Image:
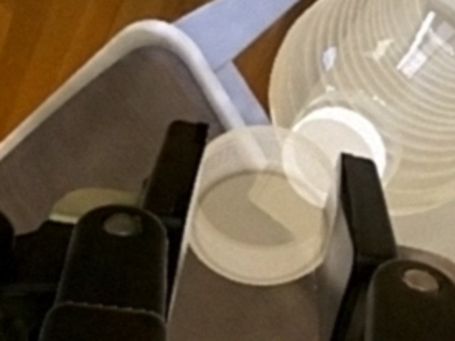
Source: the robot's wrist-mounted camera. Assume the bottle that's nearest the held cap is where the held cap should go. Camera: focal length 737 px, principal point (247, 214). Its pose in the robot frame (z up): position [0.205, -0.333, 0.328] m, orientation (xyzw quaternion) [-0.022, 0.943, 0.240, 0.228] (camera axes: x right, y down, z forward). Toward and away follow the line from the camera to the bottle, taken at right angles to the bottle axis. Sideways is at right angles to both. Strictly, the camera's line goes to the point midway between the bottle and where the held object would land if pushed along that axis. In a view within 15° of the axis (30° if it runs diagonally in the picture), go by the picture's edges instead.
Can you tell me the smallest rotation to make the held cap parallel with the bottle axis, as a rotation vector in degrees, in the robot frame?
[8, 22, 0]
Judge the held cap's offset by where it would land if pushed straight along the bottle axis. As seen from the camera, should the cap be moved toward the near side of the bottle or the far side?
far
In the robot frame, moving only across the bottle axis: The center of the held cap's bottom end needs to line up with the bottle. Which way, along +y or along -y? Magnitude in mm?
+y, 6 mm
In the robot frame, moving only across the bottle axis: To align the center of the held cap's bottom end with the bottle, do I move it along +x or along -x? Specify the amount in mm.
-x, 2 mm
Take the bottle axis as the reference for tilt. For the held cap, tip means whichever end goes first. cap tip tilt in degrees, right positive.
-21
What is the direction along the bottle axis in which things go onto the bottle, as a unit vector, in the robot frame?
[0.00, 0.00, -1.00]
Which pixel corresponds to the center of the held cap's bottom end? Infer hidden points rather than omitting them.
(263, 191)
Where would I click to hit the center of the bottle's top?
(327, 165)
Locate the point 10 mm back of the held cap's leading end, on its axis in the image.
(260, 223)
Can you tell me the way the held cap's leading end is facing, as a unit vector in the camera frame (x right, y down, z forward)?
[0.07, -0.58, 0.81]
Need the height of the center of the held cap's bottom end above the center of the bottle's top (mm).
28 mm
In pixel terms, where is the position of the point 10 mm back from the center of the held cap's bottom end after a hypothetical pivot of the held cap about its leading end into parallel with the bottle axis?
(238, 216)
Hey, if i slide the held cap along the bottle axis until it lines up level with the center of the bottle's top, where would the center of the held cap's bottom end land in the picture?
(319, 136)
